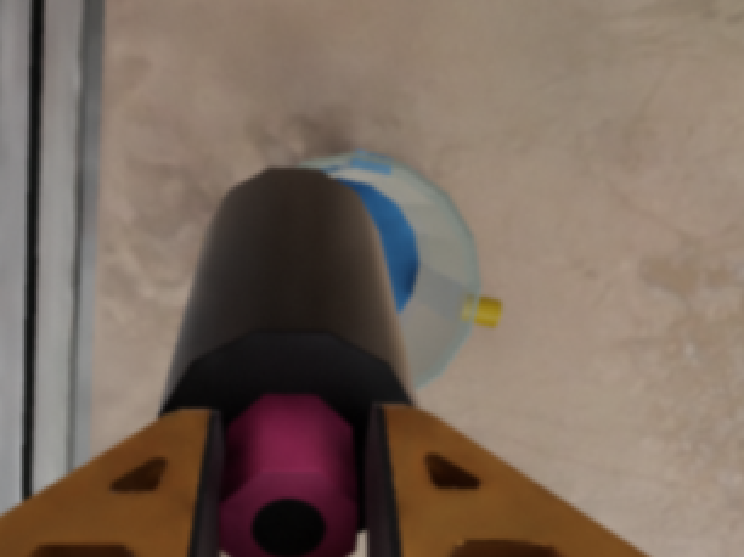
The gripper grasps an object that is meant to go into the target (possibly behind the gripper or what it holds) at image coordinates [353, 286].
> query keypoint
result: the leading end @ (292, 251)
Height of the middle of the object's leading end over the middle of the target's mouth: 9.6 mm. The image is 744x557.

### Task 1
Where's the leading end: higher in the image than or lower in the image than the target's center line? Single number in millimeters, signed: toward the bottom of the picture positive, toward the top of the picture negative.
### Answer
-7
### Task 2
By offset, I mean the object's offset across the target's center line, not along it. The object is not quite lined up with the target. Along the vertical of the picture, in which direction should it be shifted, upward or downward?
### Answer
Downward
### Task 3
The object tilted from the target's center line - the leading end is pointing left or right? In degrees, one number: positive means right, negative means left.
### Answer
1
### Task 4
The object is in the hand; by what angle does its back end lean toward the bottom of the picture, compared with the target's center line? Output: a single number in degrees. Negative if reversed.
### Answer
18
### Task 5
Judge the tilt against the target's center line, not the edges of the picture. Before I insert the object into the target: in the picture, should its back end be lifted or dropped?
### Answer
Lifted
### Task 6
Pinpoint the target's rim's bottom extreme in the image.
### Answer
(353, 399)
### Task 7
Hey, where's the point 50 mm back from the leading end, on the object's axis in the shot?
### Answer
(290, 378)
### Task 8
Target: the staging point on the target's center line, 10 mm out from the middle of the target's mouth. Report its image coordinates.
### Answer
(357, 290)
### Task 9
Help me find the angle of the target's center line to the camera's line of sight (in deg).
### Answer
6 degrees
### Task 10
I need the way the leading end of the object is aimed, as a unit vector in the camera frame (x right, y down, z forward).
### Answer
[-0.03, -0.45, 0.89]
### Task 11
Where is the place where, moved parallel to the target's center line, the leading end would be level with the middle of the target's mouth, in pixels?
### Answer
(292, 248)
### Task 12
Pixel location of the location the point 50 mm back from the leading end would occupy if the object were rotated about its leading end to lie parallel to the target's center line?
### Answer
(293, 270)
